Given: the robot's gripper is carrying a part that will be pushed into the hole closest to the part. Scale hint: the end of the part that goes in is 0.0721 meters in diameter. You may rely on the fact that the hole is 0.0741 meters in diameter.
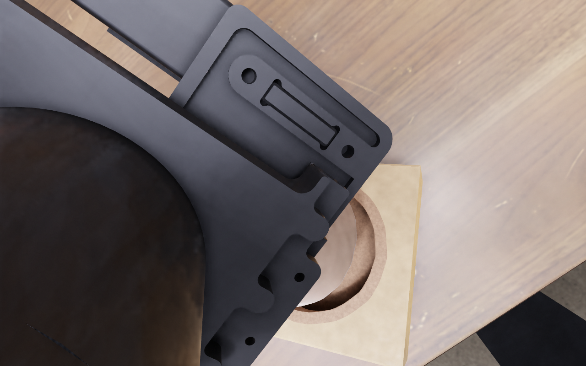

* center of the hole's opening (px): (310, 244)
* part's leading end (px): (297, 238)
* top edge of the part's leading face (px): (319, 178)
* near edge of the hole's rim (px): (372, 268)
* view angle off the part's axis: 34°
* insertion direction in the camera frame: [0.36, 0.28, 0.89]
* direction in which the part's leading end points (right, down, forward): [0.55, 0.29, 0.79]
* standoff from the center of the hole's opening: 12 mm
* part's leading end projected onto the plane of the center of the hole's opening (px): (305, 241)
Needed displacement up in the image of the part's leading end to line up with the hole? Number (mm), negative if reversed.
0
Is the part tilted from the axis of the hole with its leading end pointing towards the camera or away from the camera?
towards
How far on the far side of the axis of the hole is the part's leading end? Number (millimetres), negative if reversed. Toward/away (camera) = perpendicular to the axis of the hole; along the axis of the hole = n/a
4
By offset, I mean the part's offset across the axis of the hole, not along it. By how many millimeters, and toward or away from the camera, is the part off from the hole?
4 mm away from the camera.
